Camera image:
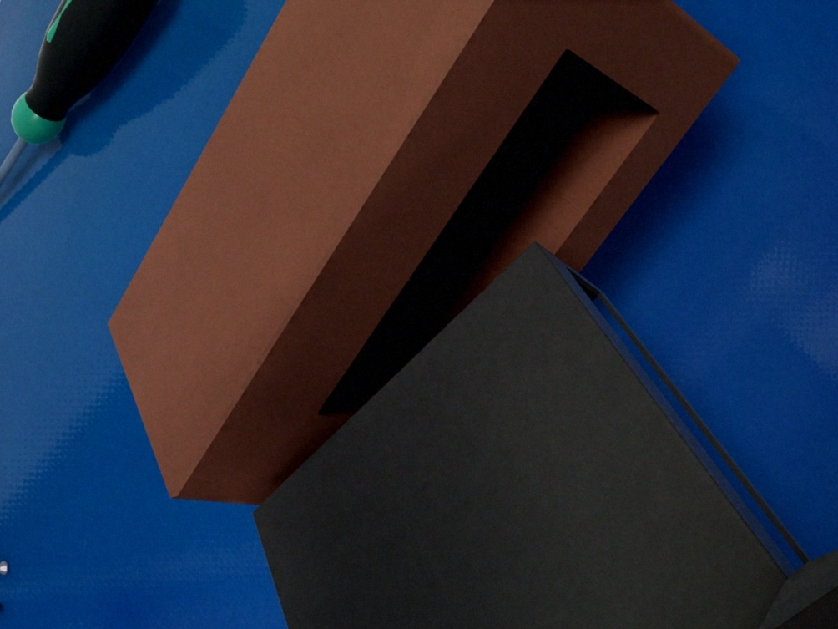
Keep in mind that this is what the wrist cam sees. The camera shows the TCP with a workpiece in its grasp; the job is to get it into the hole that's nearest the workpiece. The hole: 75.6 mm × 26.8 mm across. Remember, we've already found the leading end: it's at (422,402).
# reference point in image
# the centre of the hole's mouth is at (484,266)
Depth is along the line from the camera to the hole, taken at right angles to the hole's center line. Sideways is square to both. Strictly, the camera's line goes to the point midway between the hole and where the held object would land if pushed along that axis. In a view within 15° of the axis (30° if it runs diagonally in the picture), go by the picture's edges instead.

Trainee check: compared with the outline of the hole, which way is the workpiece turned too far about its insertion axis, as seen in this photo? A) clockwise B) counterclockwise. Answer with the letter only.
A

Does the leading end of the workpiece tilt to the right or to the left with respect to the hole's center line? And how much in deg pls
6° right

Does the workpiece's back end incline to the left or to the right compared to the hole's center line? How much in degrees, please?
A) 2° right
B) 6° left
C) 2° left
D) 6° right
B

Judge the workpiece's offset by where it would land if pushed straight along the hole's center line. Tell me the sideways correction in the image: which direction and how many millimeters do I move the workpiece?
Right, 23 mm

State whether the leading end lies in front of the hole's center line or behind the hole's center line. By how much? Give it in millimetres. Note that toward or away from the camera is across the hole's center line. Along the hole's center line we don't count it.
7 mm behind

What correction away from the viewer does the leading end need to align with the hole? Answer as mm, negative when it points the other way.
-7

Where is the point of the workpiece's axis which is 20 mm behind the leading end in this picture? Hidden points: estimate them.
(469,492)

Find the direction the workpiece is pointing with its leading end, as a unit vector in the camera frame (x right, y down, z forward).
[-0.38, -0.66, 0.65]

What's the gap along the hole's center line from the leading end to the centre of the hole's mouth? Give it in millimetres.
10 mm

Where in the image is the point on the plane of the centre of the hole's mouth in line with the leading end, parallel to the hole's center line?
(397,365)

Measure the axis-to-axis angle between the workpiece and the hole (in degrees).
6
